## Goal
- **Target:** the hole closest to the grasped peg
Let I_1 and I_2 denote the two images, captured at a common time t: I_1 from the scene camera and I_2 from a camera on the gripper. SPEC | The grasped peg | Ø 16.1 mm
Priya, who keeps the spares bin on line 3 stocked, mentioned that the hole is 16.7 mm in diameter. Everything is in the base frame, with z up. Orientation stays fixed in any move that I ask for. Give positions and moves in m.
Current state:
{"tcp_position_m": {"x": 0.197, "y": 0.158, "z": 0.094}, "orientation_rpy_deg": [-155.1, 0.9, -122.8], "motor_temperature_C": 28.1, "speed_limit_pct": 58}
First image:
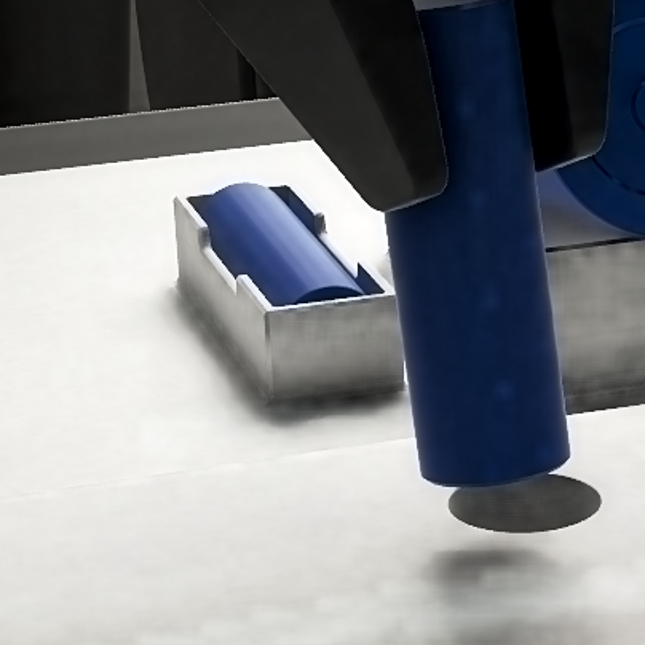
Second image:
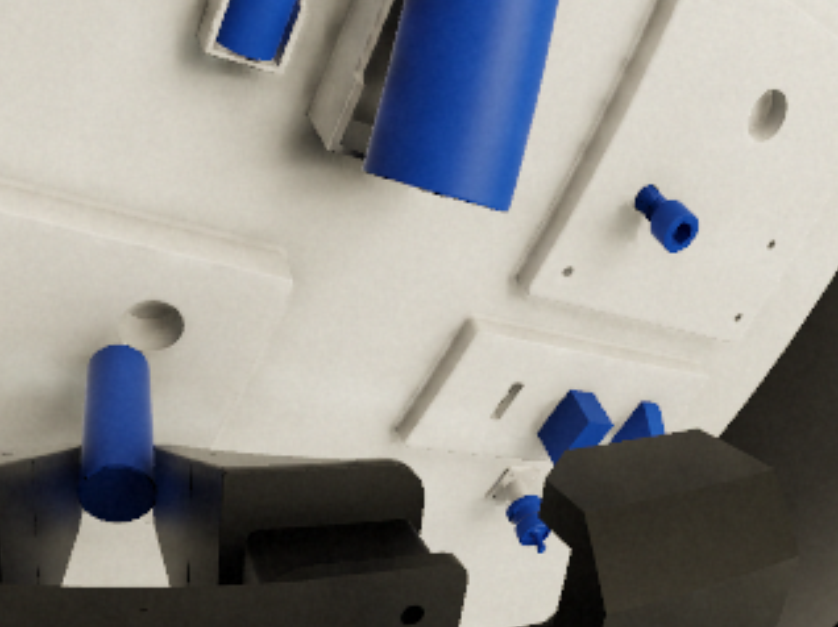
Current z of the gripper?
0.094 m

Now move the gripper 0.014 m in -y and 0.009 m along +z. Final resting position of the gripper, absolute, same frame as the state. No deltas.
{"x": 0.197, "y": 0.144, "z": 0.103}

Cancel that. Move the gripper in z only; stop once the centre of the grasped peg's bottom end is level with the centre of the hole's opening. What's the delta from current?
{"x": 0.000, "y": 0.000, "z": -0.009}

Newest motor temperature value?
28.1 C
